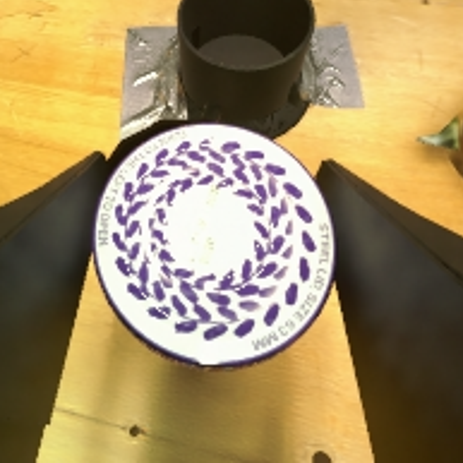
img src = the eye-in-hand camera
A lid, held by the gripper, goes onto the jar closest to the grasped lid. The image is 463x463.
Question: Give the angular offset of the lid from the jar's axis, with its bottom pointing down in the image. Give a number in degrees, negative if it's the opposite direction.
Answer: +2
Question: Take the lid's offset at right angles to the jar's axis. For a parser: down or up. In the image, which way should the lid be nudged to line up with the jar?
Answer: up
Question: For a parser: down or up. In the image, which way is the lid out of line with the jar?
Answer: down
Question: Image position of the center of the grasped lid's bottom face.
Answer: (209, 236)
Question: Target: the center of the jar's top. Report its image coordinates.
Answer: (183, 201)
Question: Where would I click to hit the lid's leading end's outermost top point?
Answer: (202, 133)
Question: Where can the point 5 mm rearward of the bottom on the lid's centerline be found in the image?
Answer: (209, 231)
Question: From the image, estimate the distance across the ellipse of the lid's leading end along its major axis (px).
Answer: 243 px
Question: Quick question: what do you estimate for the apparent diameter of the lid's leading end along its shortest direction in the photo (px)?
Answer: 231 px
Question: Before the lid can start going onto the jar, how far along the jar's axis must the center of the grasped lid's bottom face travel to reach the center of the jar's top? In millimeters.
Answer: Hard to tell from this far: about 1 to 16 mm. A closer look would help.
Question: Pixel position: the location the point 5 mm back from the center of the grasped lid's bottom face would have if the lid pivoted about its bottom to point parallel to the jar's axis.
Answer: (209, 231)
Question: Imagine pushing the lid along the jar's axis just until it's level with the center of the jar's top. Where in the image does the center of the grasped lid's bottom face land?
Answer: (209, 240)
